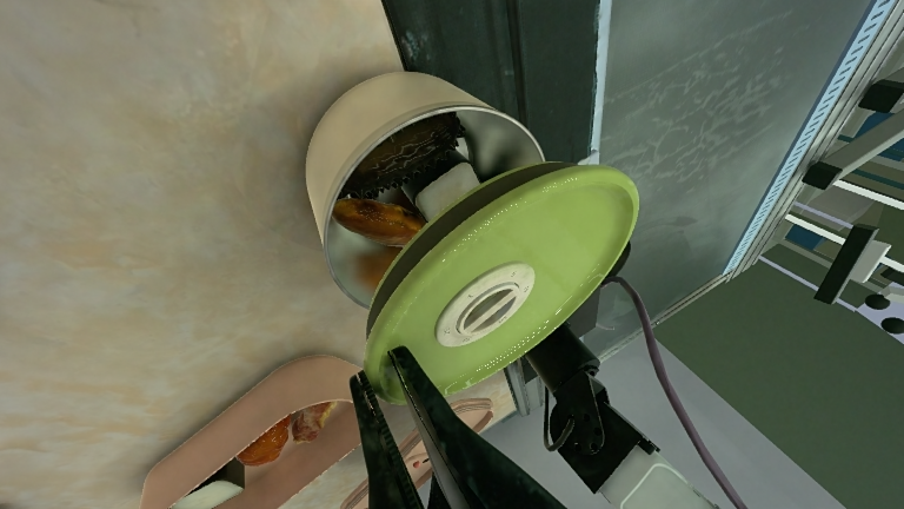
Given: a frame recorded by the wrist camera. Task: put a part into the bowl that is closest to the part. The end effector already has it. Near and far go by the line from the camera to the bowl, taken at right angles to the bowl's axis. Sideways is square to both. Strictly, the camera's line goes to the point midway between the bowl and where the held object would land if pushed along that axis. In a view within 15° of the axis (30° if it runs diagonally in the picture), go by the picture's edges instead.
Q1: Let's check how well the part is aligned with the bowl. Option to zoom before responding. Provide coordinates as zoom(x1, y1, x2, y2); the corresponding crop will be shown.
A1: zoom(250, 89, 670, 509)
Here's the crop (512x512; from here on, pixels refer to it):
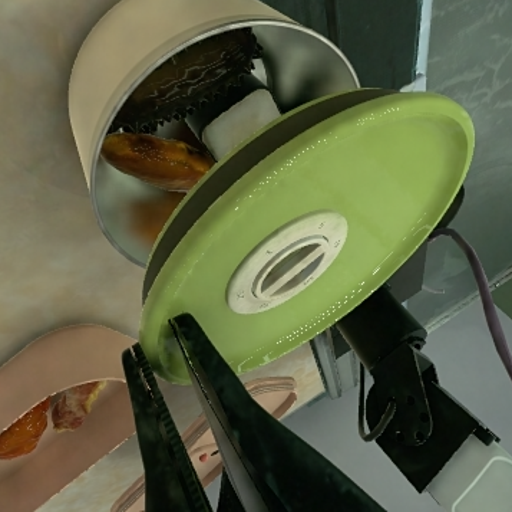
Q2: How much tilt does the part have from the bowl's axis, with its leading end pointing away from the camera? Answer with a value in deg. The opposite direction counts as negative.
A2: -8.6
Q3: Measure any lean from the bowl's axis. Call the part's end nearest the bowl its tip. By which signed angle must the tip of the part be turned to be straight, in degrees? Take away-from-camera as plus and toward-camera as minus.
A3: +8.6°
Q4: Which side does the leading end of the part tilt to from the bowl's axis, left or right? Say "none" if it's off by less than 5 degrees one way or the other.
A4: none
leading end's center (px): [296, 233]
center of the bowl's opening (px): [242, 172]
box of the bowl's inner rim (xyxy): [95, 25, 357, 274]
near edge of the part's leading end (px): [230, 150]
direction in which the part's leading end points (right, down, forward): [-0.51, -0.65, 0.56]
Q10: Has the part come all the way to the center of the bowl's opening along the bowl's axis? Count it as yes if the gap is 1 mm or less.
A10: no
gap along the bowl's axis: 38.5 mm
